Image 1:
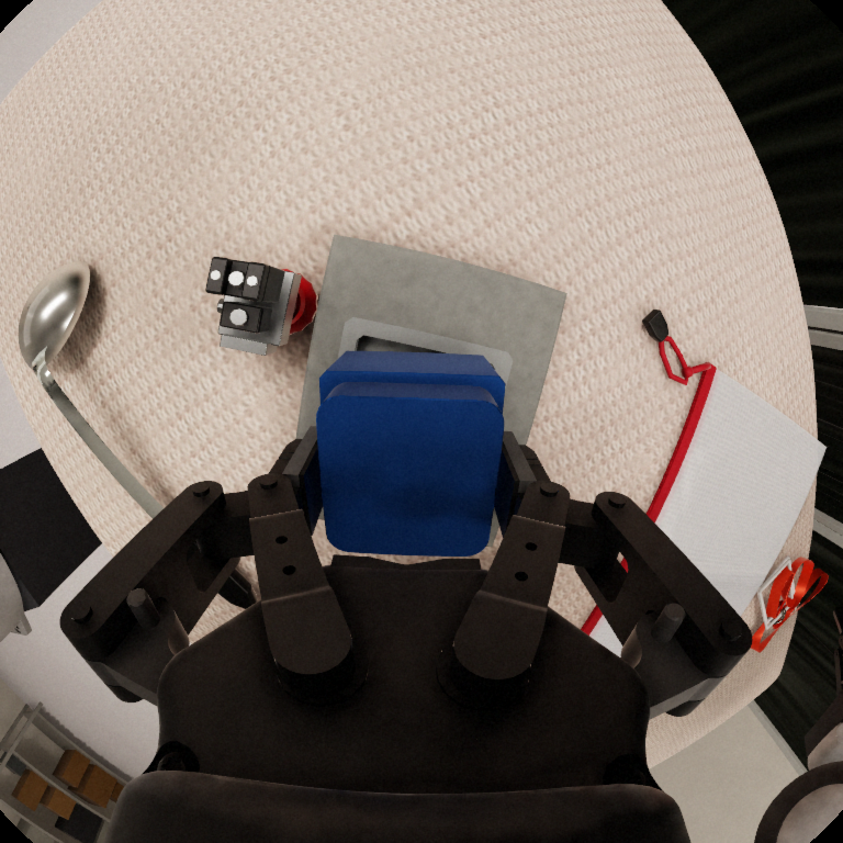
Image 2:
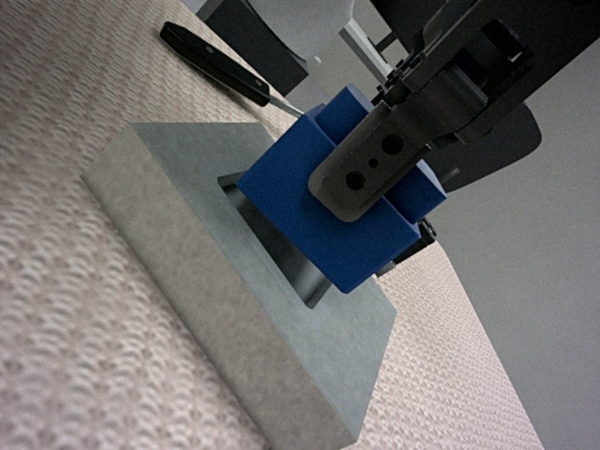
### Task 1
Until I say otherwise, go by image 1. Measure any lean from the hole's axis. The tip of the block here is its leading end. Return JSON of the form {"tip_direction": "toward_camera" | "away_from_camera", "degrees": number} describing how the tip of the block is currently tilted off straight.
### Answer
{"tip_direction": "toward_camera", "degrees": 4}
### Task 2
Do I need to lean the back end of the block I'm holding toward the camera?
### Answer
Yes.
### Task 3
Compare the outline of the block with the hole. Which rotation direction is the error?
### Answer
Counterclockwise
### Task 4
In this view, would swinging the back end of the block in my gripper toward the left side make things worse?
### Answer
Yes
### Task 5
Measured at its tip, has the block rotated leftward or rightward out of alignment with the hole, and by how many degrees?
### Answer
Rightward, 5°
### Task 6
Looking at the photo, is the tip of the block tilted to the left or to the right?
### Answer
To the right.
